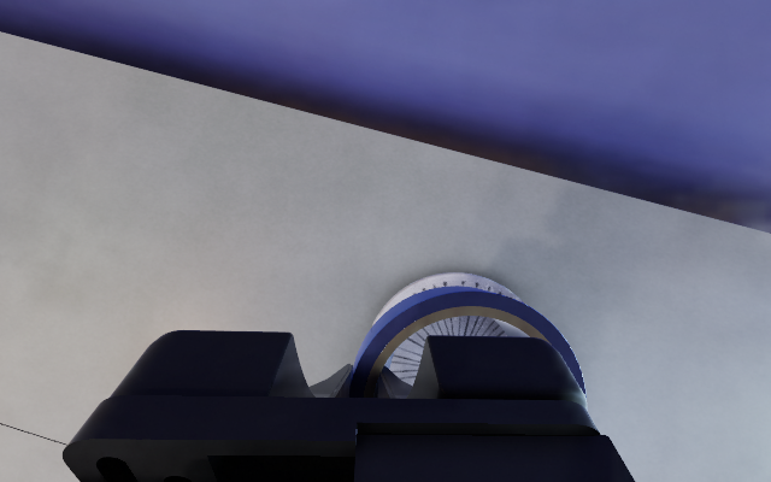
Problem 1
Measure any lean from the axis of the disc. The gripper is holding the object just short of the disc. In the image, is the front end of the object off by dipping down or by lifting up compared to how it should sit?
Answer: up
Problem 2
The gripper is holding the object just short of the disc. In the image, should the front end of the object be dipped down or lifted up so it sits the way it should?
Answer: down
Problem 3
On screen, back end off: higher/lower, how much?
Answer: Lower, 5.1°
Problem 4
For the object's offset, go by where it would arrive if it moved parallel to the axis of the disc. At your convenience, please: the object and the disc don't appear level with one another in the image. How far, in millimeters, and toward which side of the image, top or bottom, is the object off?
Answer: Toward the bottom, 3.1 mm
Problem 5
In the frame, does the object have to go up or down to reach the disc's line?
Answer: It has to go up in the frame.
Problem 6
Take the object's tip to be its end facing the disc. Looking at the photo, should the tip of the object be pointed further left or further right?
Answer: It should be pointed further right.
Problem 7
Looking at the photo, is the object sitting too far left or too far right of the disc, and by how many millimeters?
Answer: Too far left, 6.1 mm
